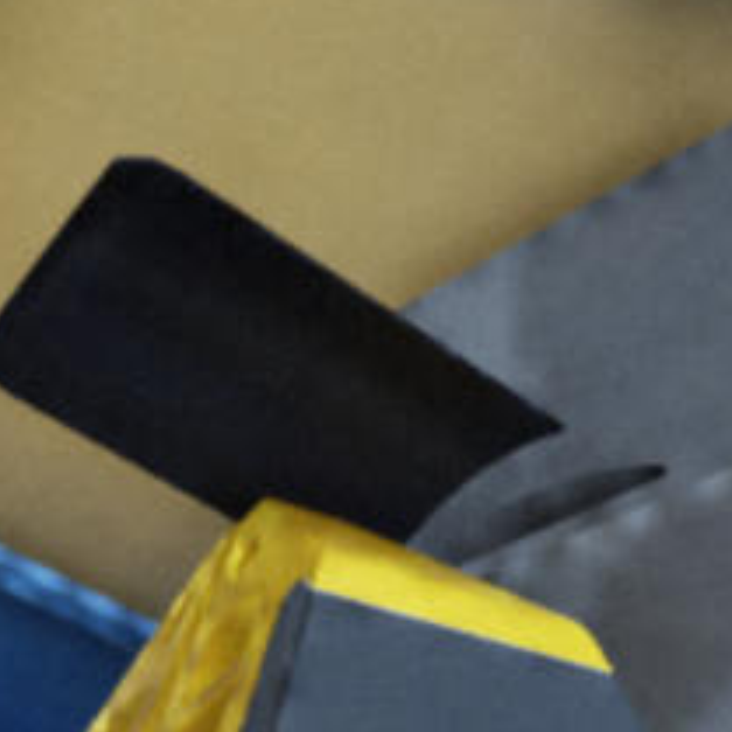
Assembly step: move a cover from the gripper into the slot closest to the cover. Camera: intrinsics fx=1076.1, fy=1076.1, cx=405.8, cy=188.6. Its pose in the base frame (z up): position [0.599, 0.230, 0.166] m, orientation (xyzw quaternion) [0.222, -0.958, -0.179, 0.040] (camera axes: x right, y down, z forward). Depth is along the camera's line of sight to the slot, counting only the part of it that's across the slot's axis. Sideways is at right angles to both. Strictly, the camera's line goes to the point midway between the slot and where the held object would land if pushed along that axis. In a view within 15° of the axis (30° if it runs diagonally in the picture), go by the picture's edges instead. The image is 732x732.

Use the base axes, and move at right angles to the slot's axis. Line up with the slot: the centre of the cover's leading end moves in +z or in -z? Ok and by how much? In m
0.0012 m +z
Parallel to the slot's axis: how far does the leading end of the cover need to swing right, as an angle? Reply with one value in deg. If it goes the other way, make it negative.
-17
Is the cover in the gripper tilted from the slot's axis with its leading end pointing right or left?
Right
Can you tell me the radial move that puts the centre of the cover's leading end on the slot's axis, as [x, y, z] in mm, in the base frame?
[-2.6, -4.9, 1.2]
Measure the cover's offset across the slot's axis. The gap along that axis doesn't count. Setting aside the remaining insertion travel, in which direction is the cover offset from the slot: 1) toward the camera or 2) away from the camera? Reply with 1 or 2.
2
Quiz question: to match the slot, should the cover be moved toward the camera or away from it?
Toward it
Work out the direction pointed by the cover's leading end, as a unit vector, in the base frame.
[-0.98, 0.20, -0.07]
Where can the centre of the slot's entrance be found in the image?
x=526, y=515
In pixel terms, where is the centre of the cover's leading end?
x=460, y=499
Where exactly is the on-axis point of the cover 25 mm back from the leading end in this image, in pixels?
x=291, y=397
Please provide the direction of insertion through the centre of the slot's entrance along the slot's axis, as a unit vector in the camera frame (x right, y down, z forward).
[0.58, 0.76, 0.29]
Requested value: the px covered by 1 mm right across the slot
8.4
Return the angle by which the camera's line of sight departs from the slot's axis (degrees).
56
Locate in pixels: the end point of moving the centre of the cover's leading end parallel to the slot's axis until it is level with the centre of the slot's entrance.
x=487, y=531
